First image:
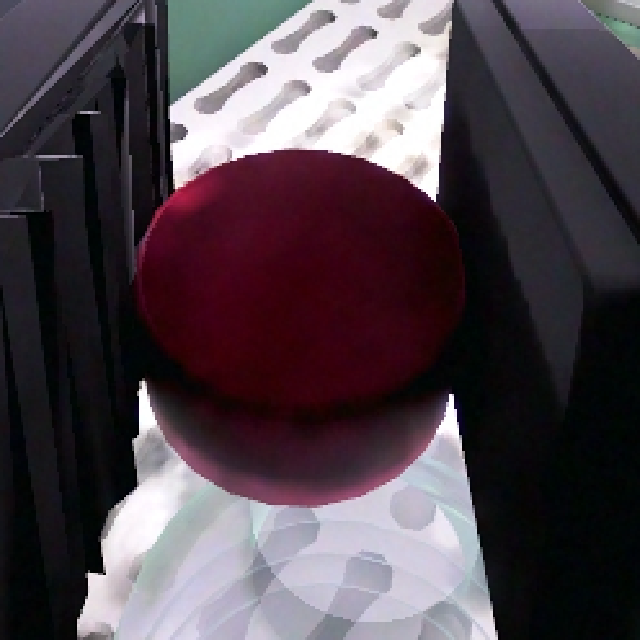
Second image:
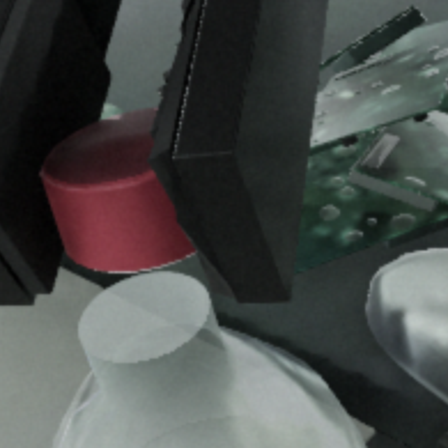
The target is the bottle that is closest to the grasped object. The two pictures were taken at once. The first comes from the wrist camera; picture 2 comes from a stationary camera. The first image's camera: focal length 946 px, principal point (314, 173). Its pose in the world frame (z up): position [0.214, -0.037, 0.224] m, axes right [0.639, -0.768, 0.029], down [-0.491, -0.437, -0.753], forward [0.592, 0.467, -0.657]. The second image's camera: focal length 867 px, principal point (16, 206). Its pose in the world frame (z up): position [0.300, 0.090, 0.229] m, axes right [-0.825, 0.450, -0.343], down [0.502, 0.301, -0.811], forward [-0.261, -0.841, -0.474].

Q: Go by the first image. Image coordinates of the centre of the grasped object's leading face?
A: (299, 366)

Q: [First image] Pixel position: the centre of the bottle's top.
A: (366, 504)

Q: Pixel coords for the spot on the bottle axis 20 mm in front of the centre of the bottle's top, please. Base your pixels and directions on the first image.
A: (382, 374)

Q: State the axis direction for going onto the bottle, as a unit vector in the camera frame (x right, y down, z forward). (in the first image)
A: [-0.03, 0.75, 0.66]

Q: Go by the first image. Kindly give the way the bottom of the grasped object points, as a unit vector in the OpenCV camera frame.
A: [-0.02, 0.69, 0.72]

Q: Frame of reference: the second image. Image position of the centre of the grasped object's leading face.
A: (148, 228)

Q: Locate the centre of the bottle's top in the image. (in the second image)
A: (142, 314)

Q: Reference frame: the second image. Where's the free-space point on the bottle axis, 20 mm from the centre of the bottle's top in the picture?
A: (106, 214)

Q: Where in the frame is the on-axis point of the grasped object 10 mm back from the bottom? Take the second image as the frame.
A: (131, 168)

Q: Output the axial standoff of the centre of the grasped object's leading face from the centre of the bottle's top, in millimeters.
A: 18.3 mm

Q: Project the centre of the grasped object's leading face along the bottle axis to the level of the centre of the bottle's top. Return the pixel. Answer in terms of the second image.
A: (180, 321)

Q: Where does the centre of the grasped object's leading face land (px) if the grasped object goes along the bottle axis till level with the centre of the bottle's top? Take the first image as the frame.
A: (295, 484)

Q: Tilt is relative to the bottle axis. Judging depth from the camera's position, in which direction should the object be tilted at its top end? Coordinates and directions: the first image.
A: Away from the camera's position

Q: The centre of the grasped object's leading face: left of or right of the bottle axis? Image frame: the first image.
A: Left

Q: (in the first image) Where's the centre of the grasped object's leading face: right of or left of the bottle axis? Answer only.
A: Left

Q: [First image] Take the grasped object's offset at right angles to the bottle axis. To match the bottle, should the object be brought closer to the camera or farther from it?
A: Closer

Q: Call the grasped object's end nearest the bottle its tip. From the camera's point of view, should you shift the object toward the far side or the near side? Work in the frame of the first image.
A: The near side
